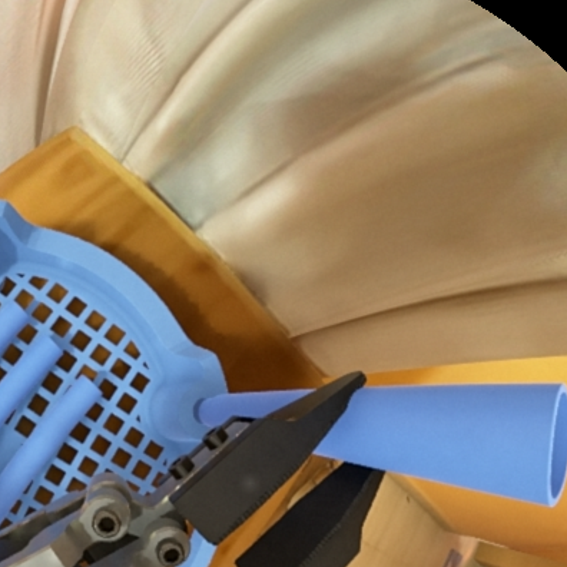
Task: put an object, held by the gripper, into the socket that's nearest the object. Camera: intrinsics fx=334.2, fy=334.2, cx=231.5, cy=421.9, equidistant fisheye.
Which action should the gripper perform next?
Swing the object's tail end 5.5° away from the camera, pivoting on its leading end. Shift the object 1.7 mm away from the camera. Then push it straight in.
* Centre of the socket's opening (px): [206, 411]
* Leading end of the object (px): [211, 412]
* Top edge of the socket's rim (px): [207, 397]
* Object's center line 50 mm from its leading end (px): [244, 415]
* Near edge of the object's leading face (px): [198, 411]
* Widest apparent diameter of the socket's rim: 28 px
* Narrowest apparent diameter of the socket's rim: 26 px
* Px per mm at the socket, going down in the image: 1.5
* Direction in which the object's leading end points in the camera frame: [-0.37, -0.06, 0.93]
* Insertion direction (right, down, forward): [-0.46, -0.05, 0.89]
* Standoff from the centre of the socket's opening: 13.4 mm
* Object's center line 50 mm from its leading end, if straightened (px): [253, 415]
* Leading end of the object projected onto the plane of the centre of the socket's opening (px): [203, 411]
